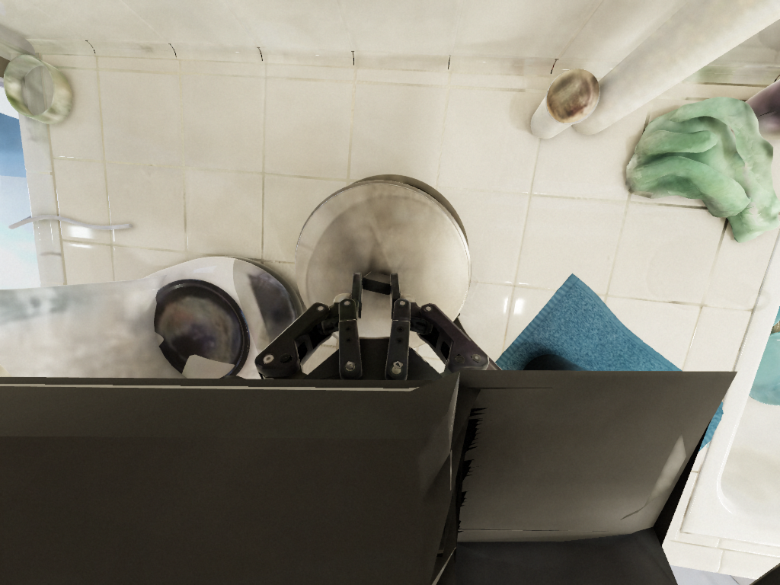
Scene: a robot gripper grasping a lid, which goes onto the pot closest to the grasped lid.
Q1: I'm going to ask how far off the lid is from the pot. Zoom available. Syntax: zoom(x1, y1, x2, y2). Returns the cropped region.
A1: zoom(160, 80, 510, 430)
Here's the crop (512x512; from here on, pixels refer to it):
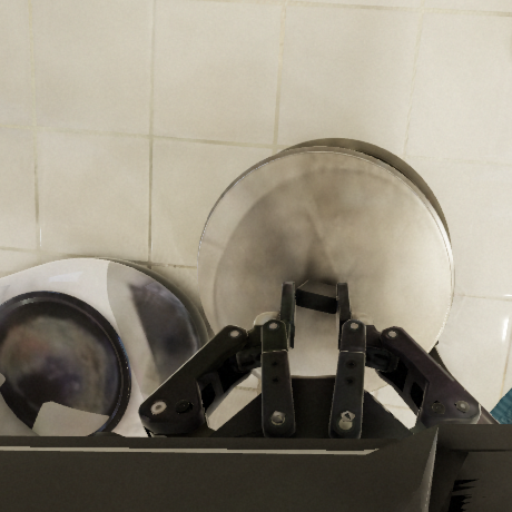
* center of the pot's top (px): (331, 264)
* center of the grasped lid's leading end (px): (323, 286)
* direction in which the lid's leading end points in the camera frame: [0.07, -0.32, 0.95]
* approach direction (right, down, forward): [0.08, -0.15, 0.99]
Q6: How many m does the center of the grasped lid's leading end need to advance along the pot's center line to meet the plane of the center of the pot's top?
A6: Hard to tell from nearly end-on: roughly 0.002 to 0.029 m. A side view would settle it.
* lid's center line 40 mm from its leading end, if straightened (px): (315, 291)
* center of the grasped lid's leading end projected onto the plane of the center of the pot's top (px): (326, 284)
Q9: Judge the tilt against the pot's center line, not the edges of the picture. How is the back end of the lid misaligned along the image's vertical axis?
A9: Tilted down
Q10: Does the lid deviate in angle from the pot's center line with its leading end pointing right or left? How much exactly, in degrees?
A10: 0°
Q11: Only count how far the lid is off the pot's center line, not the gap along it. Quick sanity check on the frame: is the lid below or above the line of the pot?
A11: Below
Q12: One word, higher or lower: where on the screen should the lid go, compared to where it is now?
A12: higher
